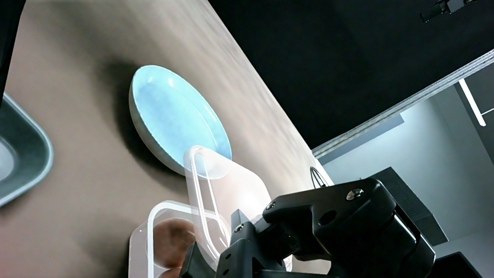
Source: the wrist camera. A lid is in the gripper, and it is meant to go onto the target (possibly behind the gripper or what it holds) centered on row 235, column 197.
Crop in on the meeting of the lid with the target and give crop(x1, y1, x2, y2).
crop(130, 88, 320, 278)
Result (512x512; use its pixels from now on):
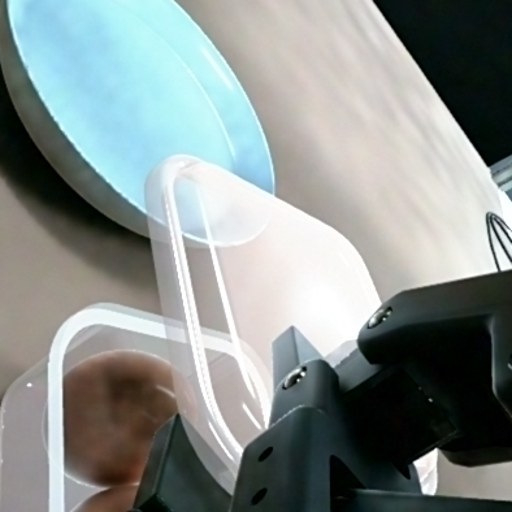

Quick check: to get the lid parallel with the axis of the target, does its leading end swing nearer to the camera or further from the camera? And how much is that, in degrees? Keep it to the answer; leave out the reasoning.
0 degrees

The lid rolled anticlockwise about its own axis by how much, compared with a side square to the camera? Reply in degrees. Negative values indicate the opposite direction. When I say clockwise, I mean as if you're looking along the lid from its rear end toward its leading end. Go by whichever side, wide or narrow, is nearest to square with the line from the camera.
-30

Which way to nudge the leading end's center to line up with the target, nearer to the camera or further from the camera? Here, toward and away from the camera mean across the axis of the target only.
Nearer

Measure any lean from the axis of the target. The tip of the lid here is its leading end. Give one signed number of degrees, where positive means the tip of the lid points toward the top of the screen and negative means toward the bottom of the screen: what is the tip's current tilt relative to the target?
-6

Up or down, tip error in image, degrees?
Down 6°

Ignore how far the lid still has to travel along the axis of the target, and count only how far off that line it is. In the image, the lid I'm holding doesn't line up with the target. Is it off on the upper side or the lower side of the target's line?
upper

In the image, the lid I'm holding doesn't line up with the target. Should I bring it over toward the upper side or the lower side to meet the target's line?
lower

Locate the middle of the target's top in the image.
[183, 398]

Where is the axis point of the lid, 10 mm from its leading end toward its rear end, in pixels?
[316, 313]

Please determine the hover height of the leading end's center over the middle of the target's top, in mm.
39.8 mm

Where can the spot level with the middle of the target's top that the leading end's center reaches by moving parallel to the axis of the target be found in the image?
[192, 383]

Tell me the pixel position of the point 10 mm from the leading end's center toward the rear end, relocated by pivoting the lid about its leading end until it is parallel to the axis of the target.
[318, 316]
